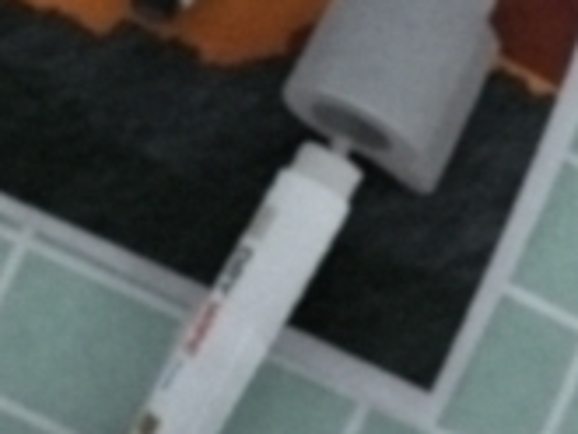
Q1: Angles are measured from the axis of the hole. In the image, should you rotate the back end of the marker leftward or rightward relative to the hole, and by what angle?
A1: Rightward, 3°
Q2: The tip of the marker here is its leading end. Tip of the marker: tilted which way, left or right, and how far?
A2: 3° to the right
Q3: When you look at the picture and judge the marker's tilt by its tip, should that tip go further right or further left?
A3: The tip should go further left.
